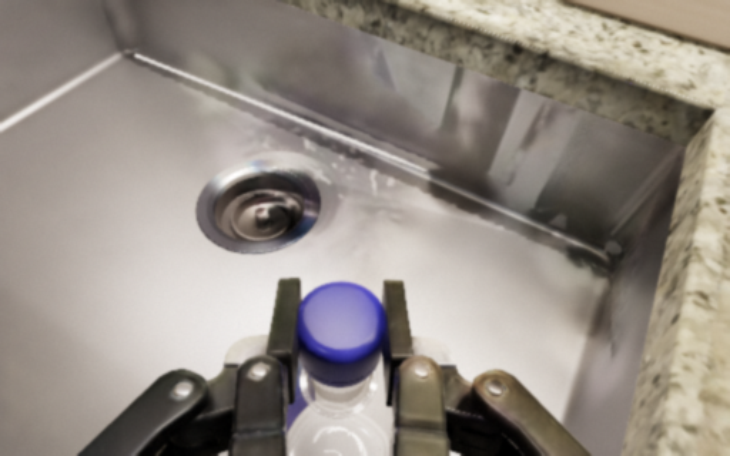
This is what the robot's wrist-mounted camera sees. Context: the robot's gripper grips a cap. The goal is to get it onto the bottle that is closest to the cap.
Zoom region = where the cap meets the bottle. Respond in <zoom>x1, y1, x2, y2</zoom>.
<zoom>260, 280, 410, 430</zoom>
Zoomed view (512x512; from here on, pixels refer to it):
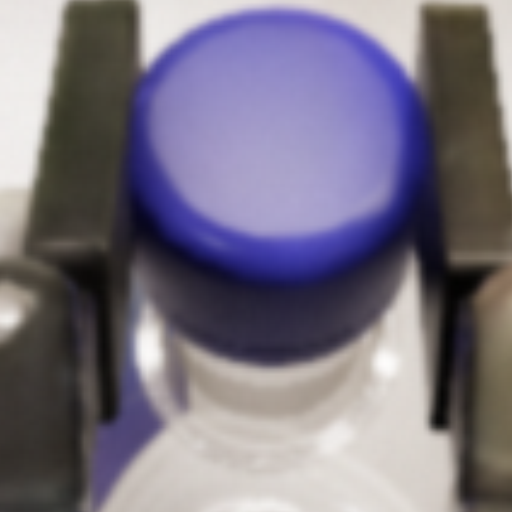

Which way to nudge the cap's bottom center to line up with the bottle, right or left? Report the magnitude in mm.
Left, 0.1 mm

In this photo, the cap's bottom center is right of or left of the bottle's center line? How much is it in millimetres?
Right, 0.1 mm

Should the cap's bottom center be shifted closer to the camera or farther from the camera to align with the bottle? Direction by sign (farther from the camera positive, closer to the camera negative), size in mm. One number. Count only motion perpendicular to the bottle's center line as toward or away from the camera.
-3.0

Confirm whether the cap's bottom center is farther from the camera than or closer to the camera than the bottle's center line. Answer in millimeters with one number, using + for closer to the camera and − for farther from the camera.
-3.0

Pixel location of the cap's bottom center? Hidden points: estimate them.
(273, 230)

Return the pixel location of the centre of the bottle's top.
(271, 265)

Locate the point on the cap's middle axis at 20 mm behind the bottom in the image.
(276, 134)

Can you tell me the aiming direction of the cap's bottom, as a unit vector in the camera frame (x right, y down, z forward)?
[-0.06, 0.65, 0.76]

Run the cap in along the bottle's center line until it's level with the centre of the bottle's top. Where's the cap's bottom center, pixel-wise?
(273, 238)

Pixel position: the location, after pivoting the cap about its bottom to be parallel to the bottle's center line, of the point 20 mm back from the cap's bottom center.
(274, 145)
